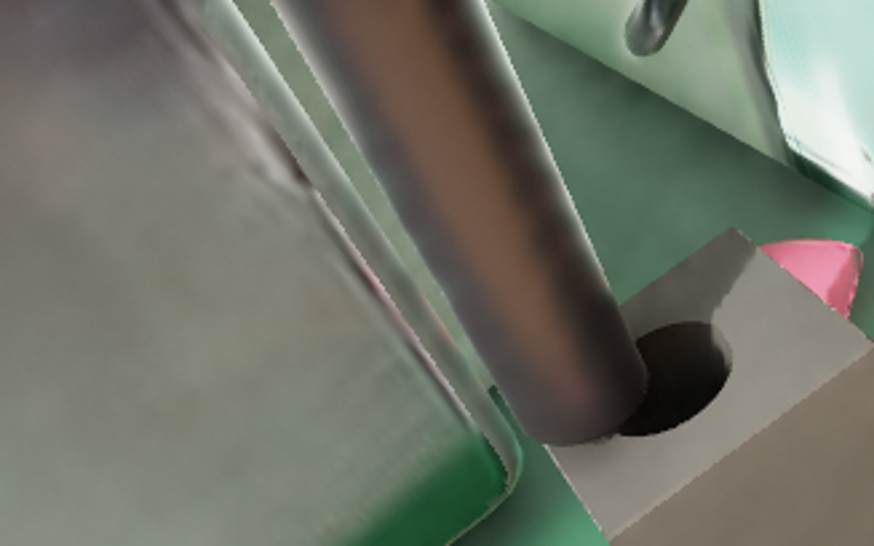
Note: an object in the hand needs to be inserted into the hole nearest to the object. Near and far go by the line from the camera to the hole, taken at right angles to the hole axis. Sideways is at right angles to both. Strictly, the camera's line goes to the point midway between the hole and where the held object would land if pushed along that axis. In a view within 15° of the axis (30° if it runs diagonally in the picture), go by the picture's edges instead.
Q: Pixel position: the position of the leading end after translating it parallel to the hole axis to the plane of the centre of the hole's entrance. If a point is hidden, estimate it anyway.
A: (591, 409)

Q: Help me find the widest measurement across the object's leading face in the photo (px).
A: 139

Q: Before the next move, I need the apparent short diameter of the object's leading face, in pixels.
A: 81

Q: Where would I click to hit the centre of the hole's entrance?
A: (662, 377)

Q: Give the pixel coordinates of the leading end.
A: (585, 401)

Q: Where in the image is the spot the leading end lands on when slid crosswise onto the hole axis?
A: (657, 368)

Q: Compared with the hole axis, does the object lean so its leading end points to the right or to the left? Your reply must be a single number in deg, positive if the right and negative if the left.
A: -7

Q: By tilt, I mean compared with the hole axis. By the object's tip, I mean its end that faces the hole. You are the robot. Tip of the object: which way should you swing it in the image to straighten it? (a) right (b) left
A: a

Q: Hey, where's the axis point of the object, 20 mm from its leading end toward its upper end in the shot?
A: (522, 278)

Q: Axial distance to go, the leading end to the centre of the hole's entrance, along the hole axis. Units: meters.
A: 0.002 m

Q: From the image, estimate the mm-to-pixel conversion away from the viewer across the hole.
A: 4.6

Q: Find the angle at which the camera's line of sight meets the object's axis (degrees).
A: 55

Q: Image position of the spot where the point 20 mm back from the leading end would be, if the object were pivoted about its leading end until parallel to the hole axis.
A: (505, 291)

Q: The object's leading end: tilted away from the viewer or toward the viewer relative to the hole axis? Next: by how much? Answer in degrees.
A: 2° toward

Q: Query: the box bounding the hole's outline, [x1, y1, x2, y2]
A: [593, 321, 733, 436]
